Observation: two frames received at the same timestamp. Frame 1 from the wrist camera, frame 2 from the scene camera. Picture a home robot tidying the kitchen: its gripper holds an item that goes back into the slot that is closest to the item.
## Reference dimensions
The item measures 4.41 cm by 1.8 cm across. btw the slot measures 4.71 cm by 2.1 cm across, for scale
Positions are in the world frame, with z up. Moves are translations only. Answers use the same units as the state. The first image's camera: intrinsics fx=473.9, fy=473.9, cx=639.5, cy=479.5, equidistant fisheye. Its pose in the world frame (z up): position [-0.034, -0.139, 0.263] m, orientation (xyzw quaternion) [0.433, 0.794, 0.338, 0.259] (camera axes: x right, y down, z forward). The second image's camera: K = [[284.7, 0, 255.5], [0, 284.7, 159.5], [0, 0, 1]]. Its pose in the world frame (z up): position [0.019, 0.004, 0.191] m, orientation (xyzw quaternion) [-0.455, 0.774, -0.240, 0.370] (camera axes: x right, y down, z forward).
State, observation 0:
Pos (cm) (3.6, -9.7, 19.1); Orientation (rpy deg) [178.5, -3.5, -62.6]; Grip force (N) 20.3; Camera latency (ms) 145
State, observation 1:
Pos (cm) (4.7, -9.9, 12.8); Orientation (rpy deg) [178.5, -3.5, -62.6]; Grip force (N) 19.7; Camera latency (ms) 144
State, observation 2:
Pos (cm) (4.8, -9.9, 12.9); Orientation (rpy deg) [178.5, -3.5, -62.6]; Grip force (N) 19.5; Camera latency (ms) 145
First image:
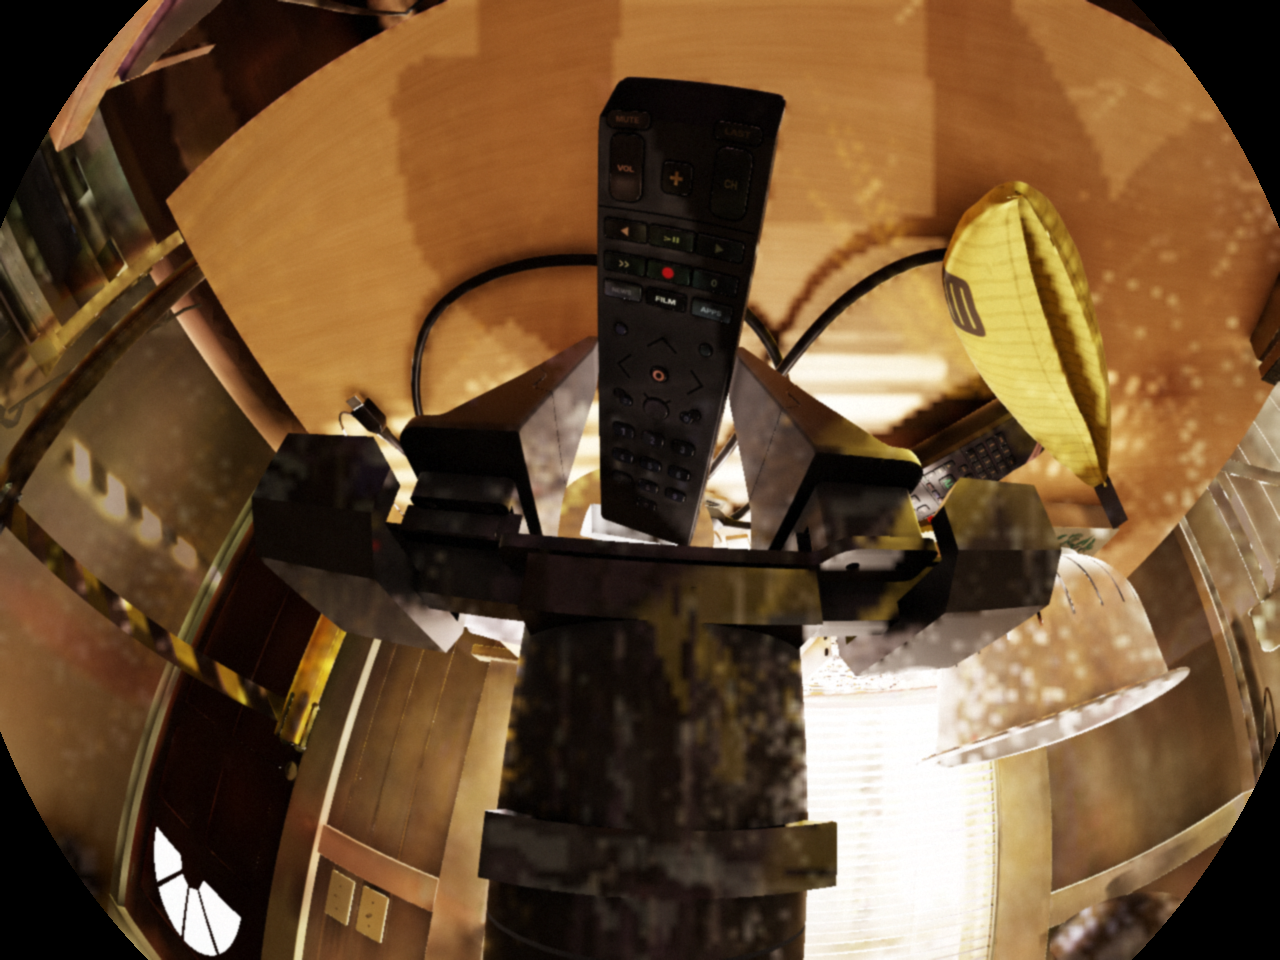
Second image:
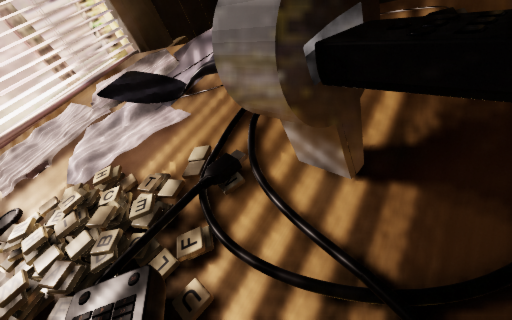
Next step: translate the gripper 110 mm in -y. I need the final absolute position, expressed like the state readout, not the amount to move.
(4.8, -20.9, 12.9)
